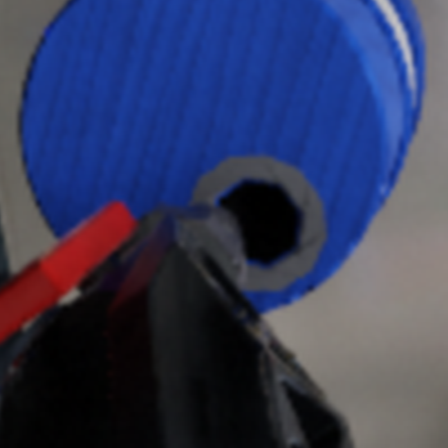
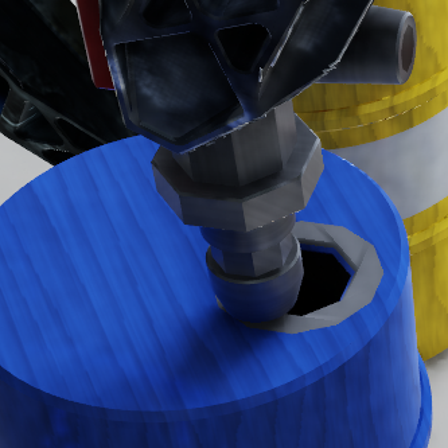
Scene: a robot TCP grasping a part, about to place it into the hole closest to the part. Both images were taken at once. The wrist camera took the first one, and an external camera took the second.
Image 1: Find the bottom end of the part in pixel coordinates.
(212, 234)
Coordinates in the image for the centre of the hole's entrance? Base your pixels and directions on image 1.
(256, 224)
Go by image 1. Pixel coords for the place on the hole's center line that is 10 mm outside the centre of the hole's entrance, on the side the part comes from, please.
(242, 242)
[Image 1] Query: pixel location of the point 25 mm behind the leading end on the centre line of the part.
(168, 283)
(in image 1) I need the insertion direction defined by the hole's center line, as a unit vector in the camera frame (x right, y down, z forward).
[0.12, -0.17, 0.98]
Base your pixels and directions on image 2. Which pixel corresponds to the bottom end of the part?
(260, 299)
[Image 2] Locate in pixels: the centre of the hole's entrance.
(297, 275)
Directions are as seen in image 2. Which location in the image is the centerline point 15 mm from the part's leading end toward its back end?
(245, 207)
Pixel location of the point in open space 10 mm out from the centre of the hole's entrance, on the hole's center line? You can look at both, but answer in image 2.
(289, 215)
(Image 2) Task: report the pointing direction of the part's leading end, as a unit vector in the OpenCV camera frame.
[0.05, 0.69, 0.73]
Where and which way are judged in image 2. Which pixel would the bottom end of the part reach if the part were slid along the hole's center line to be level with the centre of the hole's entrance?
(261, 305)
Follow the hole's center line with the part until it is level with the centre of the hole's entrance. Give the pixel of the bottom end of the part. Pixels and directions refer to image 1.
(213, 232)
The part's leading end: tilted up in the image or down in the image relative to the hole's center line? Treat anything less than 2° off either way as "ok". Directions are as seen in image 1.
ok
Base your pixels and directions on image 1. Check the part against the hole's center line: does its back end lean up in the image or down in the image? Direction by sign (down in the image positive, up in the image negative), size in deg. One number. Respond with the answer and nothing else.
0
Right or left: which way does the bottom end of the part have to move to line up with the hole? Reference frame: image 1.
right
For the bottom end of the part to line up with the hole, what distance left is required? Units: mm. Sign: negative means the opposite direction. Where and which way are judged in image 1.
-7
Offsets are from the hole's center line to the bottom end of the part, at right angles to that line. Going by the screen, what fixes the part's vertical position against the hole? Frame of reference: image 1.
Bring it higher
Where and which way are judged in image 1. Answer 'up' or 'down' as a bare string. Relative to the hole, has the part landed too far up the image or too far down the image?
down
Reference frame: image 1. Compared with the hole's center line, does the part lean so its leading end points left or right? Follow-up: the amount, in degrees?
1° right
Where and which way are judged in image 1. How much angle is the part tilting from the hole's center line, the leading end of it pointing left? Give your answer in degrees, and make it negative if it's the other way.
-1
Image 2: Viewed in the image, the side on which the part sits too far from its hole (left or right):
Left
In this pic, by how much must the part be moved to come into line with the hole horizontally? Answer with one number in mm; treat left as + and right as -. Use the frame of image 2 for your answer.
-5 mm
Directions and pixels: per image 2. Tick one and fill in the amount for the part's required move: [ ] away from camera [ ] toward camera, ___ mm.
Away from camera, 5 mm
